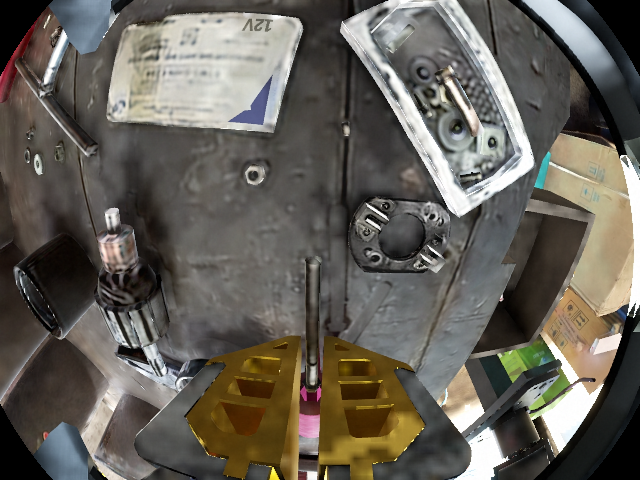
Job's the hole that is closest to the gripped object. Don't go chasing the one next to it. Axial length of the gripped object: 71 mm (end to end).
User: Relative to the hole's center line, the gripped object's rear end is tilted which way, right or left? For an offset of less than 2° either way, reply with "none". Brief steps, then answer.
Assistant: Leading end at [311, 386]
50 mm back along its center line: [312, 311]
If it were straight, that would be at [313, 311]
The difference has a component of 0.6 px left
At about 3.06 px/mm, that's 0.6 / 3.06 = 0.2 mm
Its rear end leans asin(0.2 / 50) = 0° that way
So: none
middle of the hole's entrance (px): [311, 392]
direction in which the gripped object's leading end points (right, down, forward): [-0.03, 0.89, 0.45]
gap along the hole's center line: 5.1 mm
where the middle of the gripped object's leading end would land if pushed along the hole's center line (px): [311, 391]
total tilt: 0°
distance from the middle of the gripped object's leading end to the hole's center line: 0.3 mm
